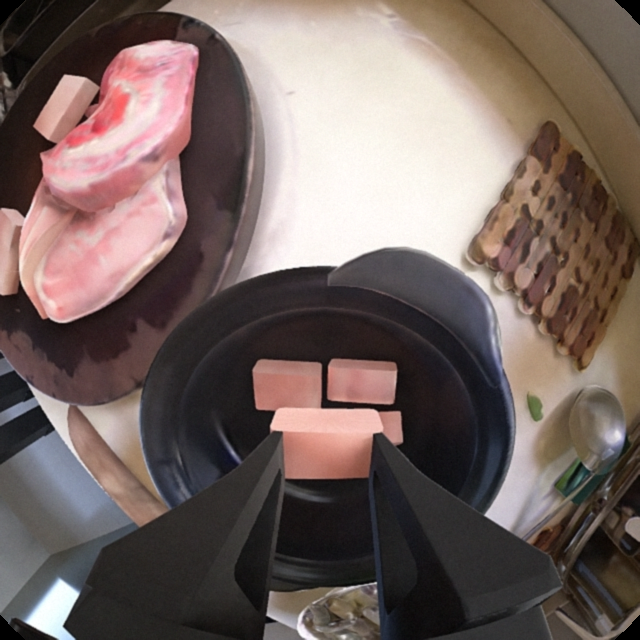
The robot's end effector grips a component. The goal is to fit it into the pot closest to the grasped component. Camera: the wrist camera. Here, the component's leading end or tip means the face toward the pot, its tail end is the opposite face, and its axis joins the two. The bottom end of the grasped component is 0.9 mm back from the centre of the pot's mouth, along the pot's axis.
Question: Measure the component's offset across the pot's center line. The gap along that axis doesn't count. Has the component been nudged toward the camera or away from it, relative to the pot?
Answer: Toward it
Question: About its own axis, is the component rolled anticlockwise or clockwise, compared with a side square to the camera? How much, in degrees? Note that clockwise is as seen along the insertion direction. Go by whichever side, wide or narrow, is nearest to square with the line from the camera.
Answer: Anticlockwise, 1°
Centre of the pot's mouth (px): (320, 481)
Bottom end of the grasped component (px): (326, 431)
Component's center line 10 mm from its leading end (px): (326, 443)
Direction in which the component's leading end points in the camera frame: [0.03, -0.14, 0.99]
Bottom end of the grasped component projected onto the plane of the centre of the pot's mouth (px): (327, 430)
